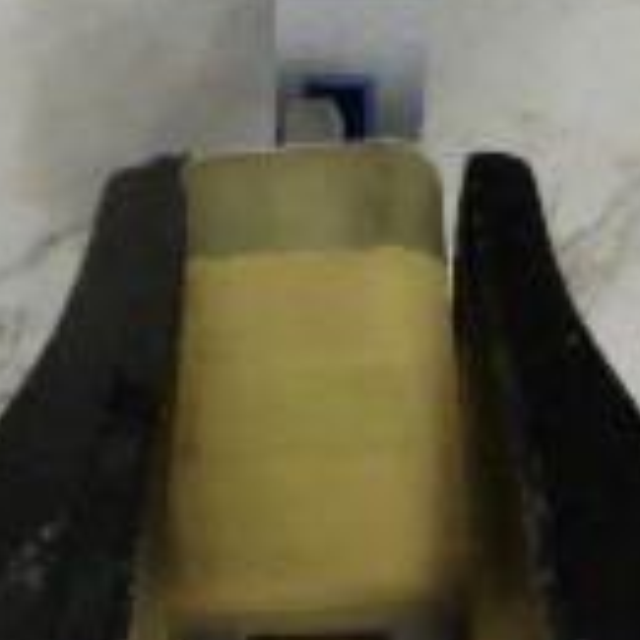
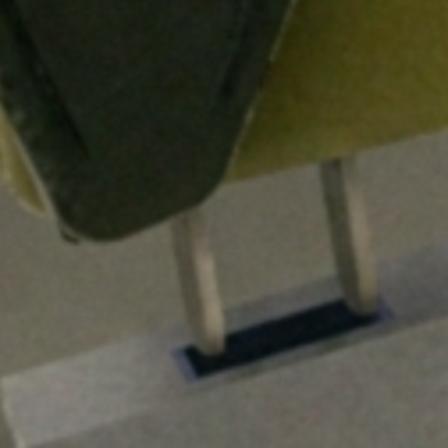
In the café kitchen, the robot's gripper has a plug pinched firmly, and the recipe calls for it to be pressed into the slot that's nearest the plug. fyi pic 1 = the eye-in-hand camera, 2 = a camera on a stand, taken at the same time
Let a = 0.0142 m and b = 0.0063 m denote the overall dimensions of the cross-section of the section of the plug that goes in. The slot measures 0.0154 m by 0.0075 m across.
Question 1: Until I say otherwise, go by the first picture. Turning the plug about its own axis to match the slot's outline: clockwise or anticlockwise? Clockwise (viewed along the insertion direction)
Clockwise
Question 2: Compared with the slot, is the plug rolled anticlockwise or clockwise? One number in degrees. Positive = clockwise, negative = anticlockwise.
-7
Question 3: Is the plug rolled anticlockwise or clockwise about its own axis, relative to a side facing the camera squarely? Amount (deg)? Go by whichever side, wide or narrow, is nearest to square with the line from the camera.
6° anticlockwise
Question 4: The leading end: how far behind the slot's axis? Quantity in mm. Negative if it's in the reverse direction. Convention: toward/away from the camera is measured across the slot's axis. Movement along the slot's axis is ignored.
+0.1
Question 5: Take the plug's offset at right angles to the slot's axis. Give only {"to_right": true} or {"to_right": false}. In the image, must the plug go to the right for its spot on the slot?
{"to_right": true}
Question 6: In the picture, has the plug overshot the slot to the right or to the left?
It has overshot to the left.
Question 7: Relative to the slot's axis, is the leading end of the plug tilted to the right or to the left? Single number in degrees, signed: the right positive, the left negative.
0
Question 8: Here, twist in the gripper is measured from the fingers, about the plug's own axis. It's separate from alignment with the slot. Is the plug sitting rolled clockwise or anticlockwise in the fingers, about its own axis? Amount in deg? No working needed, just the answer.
6° anticlockwise
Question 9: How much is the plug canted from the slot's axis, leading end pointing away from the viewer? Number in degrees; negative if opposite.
-5
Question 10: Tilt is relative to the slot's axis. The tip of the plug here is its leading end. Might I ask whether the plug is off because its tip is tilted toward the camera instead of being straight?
Yes
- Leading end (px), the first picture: (319, 138)
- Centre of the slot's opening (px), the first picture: (337, 130)
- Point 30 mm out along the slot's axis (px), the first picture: (340, 342)
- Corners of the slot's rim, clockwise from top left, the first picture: (305, 81), (372, 81), (367, 175), (304, 175)
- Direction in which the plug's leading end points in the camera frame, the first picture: [-0.03, -0.79, 0.61]
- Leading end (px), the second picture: (285, 329)
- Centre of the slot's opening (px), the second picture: (282, 334)
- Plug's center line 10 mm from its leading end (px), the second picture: (265, 209)
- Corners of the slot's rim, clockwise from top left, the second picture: (181, 348), (364, 291), (384, 320), (197, 378)
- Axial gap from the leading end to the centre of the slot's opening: 1.1 mm
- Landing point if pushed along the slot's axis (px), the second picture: (289, 342)
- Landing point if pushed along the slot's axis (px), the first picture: (319, 131)
